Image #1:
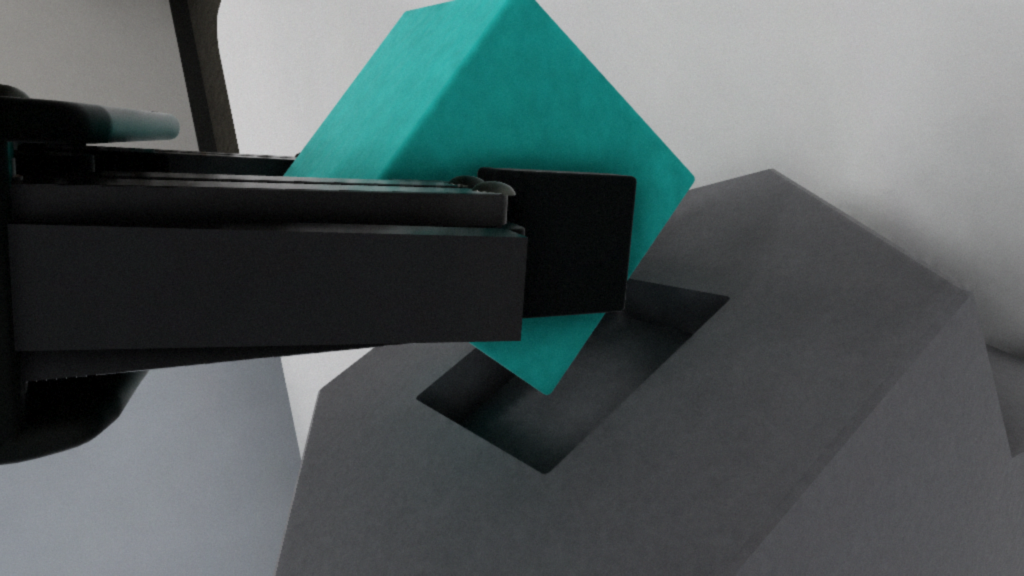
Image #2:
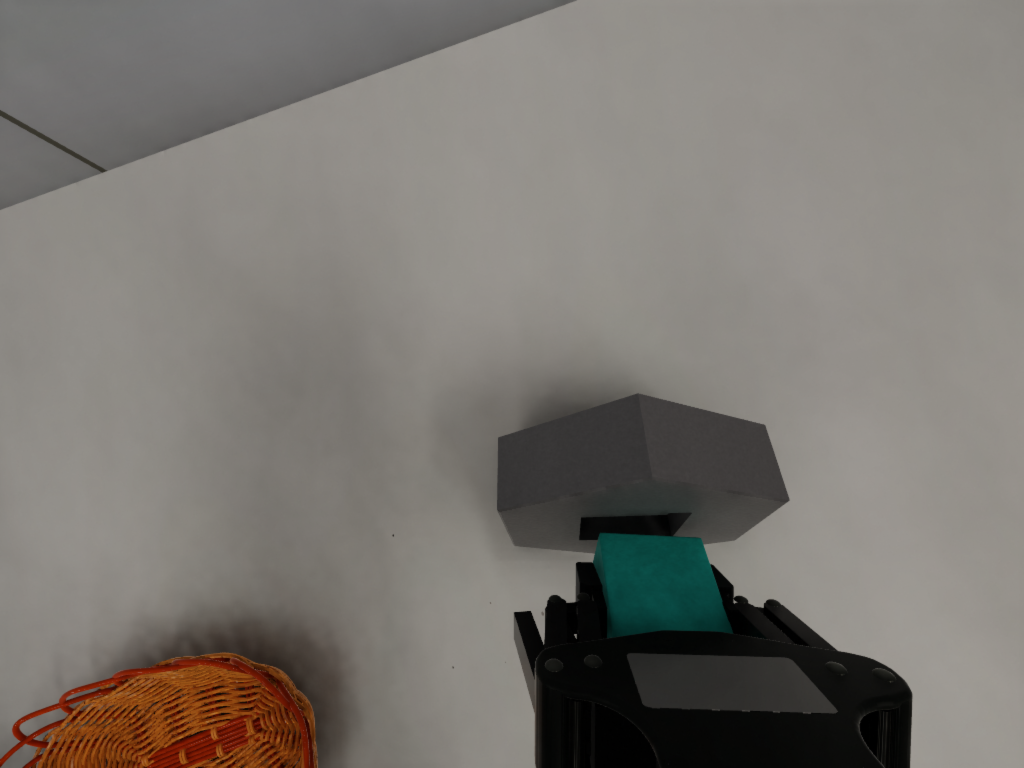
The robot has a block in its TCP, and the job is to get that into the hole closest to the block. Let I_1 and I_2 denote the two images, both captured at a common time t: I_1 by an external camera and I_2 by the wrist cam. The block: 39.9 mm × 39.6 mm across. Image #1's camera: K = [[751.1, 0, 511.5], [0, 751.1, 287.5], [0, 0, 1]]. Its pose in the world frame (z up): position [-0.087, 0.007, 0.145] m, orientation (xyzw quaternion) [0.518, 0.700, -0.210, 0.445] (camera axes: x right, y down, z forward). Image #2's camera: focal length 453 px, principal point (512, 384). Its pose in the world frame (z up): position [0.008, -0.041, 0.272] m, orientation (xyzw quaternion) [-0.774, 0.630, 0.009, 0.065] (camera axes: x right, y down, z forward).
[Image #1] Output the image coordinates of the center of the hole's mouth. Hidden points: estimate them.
(561, 351)
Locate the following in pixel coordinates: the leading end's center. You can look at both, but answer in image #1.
(555, 259)
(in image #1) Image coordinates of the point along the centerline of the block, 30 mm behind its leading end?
(425, 149)
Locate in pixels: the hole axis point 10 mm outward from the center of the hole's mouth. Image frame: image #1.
(536, 304)
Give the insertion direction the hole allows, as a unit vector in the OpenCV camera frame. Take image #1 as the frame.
[0.44, 0.80, 0.41]
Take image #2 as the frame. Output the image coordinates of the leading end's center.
(640, 562)
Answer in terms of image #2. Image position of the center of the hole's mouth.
(630, 527)
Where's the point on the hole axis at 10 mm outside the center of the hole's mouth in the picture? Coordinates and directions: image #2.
(633, 553)
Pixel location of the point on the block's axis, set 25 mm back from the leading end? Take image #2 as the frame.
(653, 623)
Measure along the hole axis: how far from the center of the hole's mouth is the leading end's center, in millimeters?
12 mm
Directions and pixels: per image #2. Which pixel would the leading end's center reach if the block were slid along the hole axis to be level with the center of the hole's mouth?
(636, 532)
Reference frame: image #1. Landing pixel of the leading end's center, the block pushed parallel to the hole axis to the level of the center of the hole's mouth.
(583, 316)
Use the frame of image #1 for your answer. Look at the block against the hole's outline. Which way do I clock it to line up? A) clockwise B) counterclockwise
B
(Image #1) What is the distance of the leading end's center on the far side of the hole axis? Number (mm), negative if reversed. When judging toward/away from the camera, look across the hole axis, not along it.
7
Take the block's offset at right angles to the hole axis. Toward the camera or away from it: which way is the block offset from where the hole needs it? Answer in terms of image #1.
Away
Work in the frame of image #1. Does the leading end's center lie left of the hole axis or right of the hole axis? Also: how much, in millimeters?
Right, 6 mm
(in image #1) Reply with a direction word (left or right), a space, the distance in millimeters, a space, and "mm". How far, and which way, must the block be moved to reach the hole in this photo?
left 6 mm
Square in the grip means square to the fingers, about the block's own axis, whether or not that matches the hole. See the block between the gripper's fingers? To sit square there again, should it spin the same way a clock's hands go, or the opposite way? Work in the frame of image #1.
It should spin the opposite way to a clock's hands, by 2°.
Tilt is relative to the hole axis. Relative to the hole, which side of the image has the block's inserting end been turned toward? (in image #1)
Right
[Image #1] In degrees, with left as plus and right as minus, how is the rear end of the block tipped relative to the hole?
+19°
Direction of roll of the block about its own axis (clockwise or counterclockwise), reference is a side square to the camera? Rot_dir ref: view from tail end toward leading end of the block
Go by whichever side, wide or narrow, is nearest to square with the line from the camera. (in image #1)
Counterclockwise
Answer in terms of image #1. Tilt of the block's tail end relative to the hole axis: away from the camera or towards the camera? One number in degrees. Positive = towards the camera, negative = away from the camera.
11
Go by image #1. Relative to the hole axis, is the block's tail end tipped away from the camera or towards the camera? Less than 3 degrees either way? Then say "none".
Towards
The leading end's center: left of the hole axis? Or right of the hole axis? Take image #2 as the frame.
Right
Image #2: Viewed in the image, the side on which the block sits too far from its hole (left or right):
Right
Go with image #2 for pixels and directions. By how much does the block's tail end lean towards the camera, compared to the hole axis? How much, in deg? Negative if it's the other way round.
22
